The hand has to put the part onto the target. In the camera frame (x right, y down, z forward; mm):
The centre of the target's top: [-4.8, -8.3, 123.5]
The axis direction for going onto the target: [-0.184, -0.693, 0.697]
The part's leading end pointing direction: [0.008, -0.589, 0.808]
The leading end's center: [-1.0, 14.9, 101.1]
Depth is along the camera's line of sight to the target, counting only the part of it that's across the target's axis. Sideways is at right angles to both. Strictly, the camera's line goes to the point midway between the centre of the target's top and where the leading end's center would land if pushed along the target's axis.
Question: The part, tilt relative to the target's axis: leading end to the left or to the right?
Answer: right

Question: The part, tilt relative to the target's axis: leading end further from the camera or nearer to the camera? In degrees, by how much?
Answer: 10° further

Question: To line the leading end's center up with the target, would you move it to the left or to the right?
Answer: right
